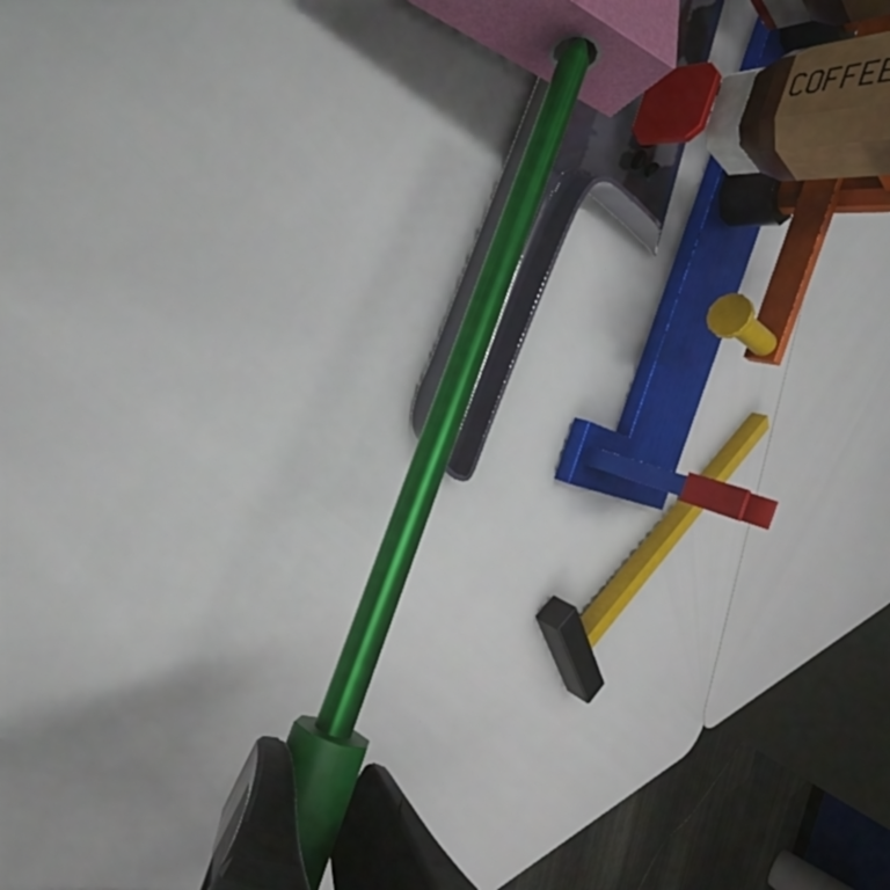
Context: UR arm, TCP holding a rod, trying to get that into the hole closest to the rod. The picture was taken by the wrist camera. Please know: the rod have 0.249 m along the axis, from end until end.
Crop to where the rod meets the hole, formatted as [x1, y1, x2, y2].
[500, 0, 650, 150]
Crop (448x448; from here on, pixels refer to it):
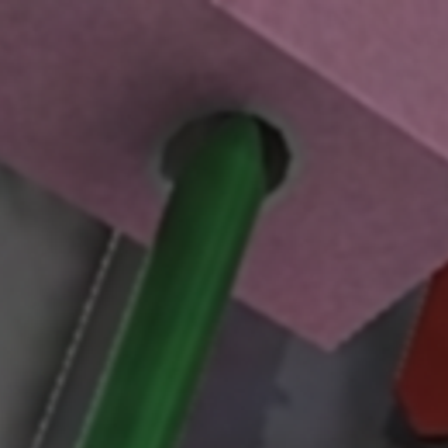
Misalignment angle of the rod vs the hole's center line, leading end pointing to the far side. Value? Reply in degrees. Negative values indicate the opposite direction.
4
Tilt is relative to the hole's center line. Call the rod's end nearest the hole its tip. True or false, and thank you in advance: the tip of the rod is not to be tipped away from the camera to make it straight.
True
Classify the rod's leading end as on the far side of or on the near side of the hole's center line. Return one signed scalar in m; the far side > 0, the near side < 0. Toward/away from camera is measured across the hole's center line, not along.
-0.0084
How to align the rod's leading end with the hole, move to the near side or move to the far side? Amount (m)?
far side, 0.0084 m
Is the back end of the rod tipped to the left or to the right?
left
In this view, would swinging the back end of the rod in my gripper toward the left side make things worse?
Yes
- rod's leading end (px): (242, 125)
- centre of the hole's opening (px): (225, 163)
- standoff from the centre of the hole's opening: 0.0031 m
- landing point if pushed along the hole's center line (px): (245, 98)
